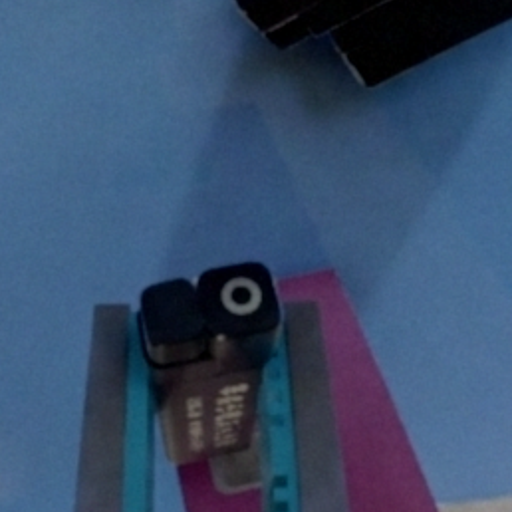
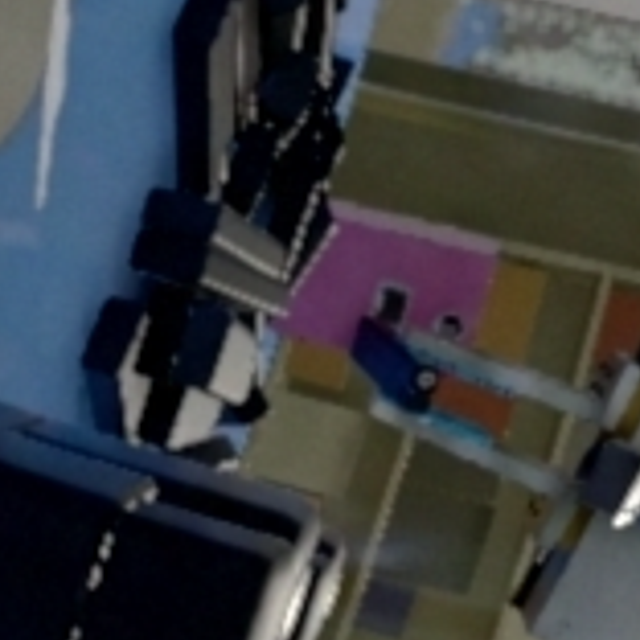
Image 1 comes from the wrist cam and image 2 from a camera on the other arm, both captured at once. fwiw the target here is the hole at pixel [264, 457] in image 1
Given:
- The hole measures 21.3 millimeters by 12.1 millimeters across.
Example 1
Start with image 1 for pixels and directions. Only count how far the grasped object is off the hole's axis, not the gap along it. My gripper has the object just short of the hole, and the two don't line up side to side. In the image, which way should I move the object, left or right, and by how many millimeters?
Right, 12 mm
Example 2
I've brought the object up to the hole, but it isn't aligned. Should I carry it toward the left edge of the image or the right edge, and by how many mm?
The right edge, 12 mm
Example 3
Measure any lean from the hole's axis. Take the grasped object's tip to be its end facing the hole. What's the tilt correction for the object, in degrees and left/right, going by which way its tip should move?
4° right
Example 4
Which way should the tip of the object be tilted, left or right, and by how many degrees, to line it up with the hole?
Right, 4 degrees
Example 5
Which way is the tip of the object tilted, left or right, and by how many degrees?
Left, 4 degrees
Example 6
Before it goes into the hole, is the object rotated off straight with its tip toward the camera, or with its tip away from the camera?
It's rotated with its tip away from the camera.
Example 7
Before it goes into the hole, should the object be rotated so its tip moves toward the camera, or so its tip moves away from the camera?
It should be rotated so its tip moves toward the camera.
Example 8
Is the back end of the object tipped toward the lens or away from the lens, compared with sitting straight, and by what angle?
Toward the lens, 22°
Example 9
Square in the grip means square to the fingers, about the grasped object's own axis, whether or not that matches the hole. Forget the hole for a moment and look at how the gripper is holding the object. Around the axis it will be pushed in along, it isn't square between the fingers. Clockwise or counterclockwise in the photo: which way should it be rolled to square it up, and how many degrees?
clockwise, 10 degrees
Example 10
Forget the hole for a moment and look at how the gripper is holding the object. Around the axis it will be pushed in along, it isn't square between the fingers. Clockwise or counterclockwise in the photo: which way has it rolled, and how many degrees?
counterclockwise, 10 degrees
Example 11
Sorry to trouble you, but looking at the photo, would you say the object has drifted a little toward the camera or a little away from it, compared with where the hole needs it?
away
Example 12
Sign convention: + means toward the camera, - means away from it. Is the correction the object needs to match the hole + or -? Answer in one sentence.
The correction is +.
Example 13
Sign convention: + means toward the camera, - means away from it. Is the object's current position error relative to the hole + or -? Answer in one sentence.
The error is -.
